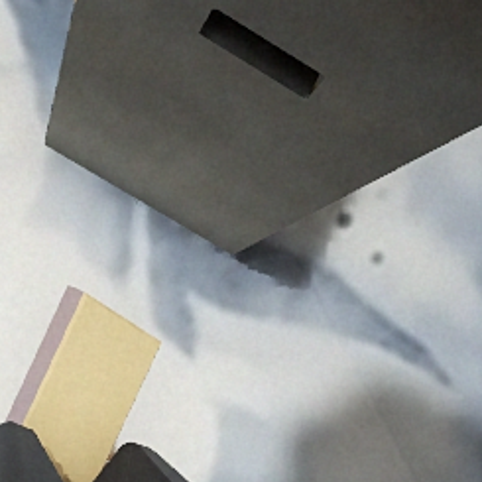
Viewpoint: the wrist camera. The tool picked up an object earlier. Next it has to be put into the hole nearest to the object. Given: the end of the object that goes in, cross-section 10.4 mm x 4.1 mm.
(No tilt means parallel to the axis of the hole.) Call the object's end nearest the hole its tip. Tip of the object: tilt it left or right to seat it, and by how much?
Right by 4°

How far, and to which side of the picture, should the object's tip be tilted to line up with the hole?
4° to the right

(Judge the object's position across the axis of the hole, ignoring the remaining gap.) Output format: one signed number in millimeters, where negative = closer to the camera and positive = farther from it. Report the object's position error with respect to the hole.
6.5

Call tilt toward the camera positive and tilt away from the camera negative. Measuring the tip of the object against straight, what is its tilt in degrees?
+7°

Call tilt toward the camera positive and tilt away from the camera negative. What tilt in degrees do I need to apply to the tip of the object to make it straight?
-7°
